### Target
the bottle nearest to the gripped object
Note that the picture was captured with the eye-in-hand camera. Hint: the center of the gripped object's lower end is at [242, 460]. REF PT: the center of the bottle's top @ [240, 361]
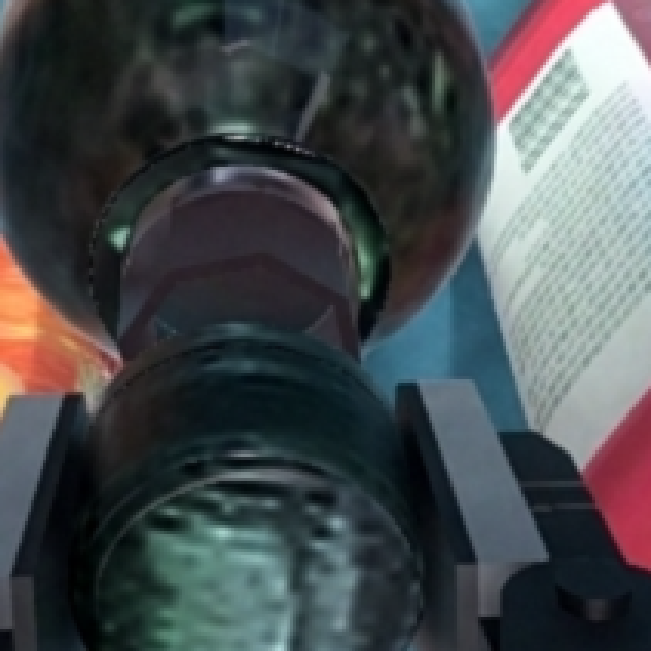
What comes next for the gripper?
Shift the gripped object 3.2 mm to the near side. Then slide it straight on.
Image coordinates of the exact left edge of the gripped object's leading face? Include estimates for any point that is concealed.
[81, 464]
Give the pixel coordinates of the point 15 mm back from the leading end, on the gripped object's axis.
[246, 573]
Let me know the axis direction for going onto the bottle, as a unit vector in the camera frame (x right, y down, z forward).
[0.02, -0.34, 0.94]
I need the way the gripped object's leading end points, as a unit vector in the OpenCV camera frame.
[0.01, -0.35, 0.94]
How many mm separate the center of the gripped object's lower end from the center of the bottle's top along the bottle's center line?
11.0 mm
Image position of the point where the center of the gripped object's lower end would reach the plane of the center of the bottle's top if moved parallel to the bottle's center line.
[240, 390]
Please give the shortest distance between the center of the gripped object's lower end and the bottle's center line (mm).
3.2 mm
